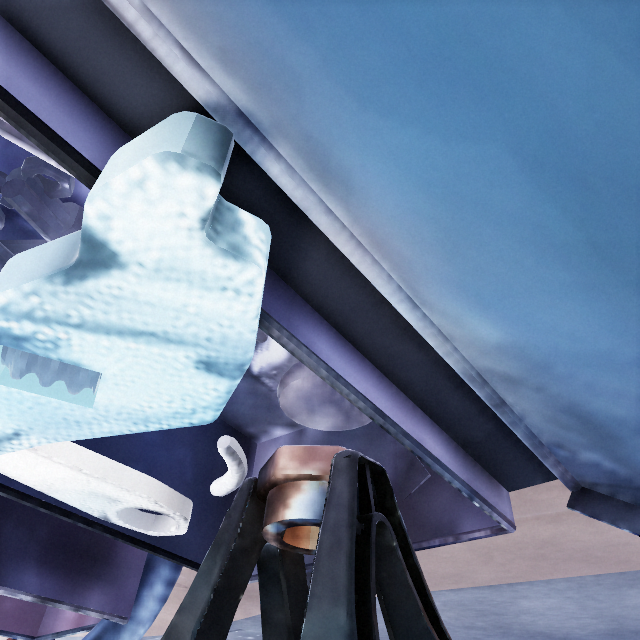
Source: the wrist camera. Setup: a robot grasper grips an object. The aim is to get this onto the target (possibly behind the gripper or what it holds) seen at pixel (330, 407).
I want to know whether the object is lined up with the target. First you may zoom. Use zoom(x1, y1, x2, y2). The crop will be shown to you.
zoom(160, 270, 530, 640)
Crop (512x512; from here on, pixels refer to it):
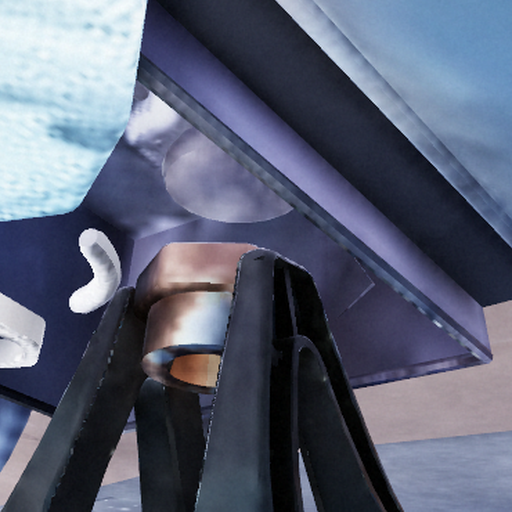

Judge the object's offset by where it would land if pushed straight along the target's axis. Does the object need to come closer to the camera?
No.

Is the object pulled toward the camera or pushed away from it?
pulled

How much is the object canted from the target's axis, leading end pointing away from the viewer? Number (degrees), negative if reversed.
0

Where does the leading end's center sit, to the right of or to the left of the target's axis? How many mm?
left, 2.2 mm

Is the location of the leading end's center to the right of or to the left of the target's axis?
left
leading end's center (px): (218, 276)
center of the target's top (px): (235, 190)
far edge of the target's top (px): (232, 226)
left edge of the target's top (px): (163, 185)
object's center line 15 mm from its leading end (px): (211, 364)
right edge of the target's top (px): (308, 194)
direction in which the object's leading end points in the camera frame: [0.07, -0.74, 0.67]
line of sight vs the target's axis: 57°
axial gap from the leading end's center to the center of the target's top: 25.9 mm
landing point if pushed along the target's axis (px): (226, 152)
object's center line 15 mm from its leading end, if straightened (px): (212, 364)
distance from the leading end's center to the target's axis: 13.4 mm
